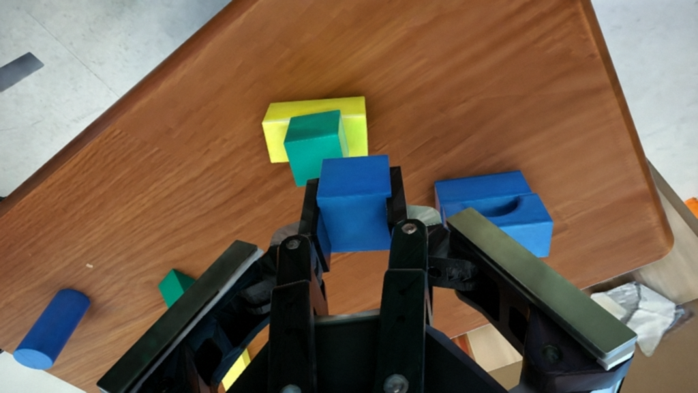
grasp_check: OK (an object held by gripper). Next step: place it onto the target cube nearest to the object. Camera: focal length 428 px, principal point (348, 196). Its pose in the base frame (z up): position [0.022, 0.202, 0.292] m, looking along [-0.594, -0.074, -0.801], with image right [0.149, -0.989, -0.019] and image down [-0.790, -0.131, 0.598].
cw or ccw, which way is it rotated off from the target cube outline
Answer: cw

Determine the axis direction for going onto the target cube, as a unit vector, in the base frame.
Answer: [0.00, 0.00, -1.00]

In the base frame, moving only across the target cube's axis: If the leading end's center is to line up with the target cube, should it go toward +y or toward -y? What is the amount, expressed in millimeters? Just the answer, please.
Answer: +y, 20.5 mm
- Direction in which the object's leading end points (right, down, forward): [0.03, -0.60, 0.80]

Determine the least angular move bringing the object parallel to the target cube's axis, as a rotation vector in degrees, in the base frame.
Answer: [1, 0, 0]

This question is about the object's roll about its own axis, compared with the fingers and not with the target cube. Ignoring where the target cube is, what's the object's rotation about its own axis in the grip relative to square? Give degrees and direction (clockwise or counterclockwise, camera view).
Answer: 6° clockwise

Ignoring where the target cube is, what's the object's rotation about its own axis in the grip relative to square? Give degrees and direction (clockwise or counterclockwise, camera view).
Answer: 6° clockwise
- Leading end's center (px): (358, 183)
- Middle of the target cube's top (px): (316, 162)

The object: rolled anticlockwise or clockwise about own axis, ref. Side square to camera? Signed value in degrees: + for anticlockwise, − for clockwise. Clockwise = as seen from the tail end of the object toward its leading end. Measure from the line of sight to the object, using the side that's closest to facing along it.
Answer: 6
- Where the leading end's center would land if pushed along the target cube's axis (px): (358, 147)

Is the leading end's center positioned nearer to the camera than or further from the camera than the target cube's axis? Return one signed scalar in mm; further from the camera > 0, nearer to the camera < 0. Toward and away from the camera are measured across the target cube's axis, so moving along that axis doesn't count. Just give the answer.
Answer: -11.3
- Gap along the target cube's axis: 33.1 mm
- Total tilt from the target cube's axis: 1 deg
